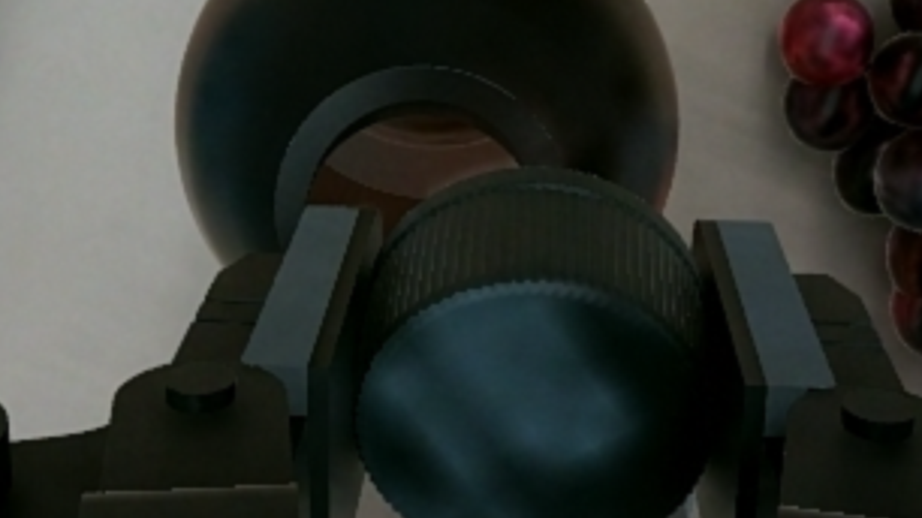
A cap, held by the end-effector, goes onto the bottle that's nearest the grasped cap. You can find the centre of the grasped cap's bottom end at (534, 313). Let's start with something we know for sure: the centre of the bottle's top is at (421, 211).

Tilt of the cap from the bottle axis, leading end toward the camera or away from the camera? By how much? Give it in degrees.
Toward, 13 deg

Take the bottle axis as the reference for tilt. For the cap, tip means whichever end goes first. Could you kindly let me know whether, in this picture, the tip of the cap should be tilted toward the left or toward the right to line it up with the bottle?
The tip should be tilted toward the left.

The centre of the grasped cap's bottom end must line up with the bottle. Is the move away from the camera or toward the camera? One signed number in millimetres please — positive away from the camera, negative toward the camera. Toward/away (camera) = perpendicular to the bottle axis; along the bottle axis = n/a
-1

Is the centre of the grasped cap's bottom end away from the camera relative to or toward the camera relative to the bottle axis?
Away
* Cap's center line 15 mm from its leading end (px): (532, 415)
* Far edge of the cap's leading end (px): (539, 449)
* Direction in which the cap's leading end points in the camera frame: [0.06, -0.47, 0.88]
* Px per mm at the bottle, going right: 9.2
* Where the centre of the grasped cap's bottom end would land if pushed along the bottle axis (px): (521, 213)
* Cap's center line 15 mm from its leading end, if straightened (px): (543, 378)
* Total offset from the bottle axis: 11 mm
